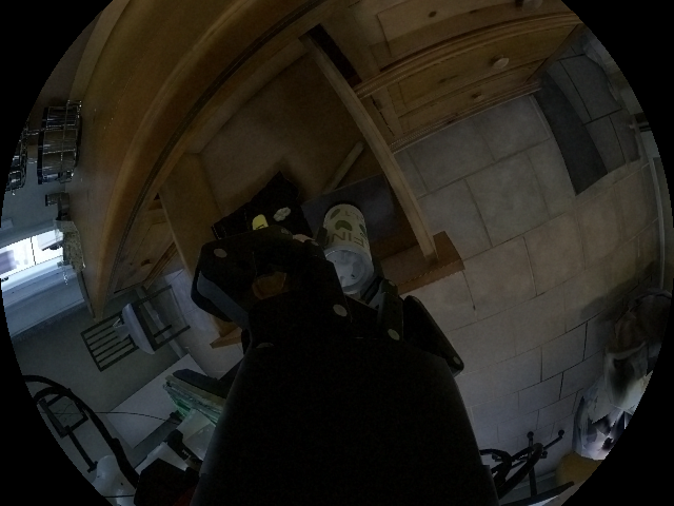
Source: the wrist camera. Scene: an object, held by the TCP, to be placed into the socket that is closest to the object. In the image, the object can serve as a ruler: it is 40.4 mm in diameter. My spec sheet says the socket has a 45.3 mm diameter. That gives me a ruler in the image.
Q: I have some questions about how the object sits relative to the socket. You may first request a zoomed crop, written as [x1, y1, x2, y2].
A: [290, 160, 420, 290]
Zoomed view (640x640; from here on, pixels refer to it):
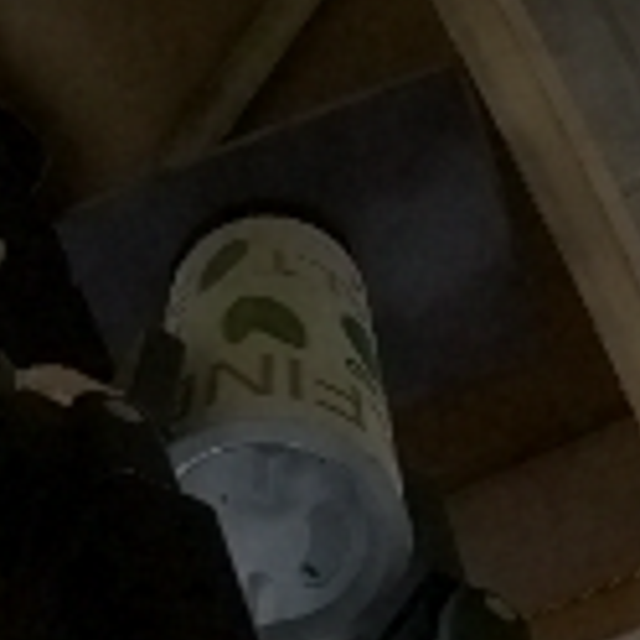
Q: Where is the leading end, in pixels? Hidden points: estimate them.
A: (268, 306)
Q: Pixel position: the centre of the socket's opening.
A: (266, 299)
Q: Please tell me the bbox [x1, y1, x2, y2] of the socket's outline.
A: [166, 199, 365, 395]
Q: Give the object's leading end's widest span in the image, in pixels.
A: 191
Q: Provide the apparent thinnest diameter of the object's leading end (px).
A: 179
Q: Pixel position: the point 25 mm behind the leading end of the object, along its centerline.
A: (267, 355)
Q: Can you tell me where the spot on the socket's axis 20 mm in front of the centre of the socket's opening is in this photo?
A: (270, 320)
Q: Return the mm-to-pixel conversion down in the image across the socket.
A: 4.4
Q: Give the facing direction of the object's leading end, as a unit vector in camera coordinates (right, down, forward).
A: [0.03, -0.48, 0.88]
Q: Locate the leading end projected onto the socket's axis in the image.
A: (270, 320)
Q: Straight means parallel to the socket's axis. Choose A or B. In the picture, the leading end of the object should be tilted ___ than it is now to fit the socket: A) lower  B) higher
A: A
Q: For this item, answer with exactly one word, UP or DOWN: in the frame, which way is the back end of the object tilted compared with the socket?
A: DOWN
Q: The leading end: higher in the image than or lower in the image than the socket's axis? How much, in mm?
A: 2.9 mm higher
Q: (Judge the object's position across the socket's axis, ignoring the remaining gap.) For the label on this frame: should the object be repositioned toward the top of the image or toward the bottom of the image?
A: Bottom
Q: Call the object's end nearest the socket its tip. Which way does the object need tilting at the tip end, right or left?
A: Left
